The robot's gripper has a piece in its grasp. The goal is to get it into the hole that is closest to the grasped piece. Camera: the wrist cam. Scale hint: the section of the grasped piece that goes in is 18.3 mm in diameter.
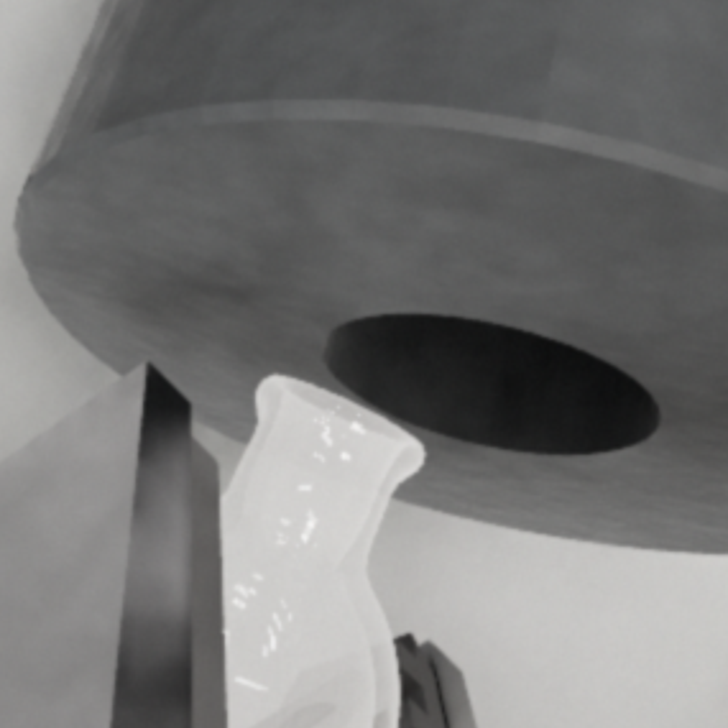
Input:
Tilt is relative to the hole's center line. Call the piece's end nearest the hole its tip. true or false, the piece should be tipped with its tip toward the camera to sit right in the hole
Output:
false

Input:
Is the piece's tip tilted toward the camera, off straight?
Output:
Yes.

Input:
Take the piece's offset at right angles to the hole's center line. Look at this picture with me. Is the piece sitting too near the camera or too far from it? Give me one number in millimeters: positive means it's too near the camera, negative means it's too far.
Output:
+3.7 mm

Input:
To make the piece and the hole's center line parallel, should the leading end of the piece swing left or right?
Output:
Left

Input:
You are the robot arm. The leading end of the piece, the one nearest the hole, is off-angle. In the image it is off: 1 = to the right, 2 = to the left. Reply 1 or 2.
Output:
1
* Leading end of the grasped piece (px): (346,409)
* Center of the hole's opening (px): (485,390)
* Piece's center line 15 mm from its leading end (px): (231,671)
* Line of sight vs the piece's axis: 83 degrees
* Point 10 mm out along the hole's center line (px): (452,557)
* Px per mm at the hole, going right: 17.2
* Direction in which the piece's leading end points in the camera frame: [0.41, -0.87, 0.27]
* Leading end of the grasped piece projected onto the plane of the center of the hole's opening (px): (364,337)
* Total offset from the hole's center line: 8.3 mm
